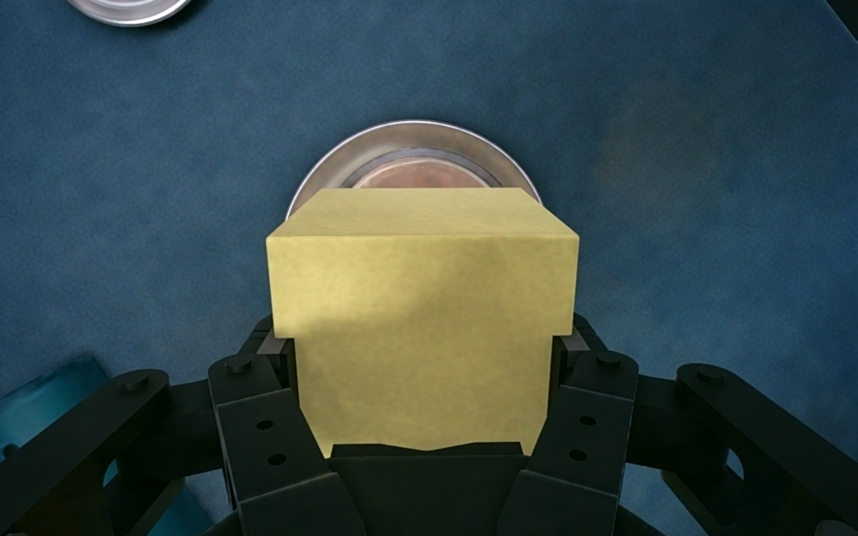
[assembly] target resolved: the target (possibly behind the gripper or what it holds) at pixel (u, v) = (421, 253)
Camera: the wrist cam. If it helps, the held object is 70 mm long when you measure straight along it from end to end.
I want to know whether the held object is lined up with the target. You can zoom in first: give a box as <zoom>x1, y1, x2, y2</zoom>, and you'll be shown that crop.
<zoom>120, 50, 540, 470</zoom>
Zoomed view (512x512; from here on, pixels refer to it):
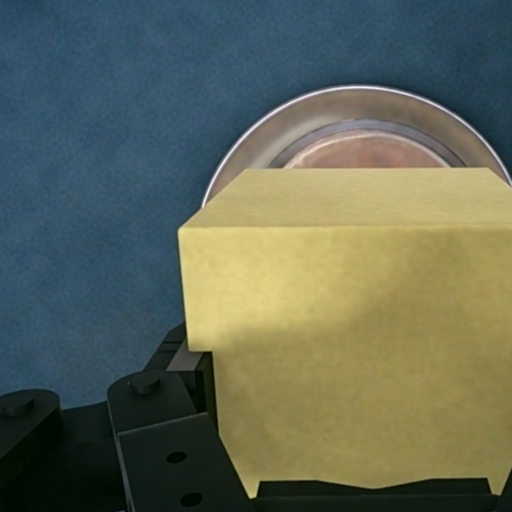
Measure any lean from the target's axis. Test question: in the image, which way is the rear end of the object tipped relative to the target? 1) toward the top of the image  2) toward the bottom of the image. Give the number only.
2
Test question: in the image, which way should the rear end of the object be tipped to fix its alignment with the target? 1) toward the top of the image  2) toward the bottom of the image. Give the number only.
1
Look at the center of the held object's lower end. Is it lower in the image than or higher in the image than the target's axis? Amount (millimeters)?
10.7 mm lower
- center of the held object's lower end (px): [367, 285]
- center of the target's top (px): [367, 248]
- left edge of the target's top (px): [237, 248]
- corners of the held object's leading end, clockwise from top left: [243, 168], [489, 167], [478, 390], [257, 393]
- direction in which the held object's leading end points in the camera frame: [-0.02, -0.29, 0.96]
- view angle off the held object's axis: 19°
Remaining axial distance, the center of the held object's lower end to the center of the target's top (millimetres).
Hard to tell from nearly end-on: probably 11 to 33 mm. A look from the side would settle it.
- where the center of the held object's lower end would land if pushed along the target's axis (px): [367, 281]
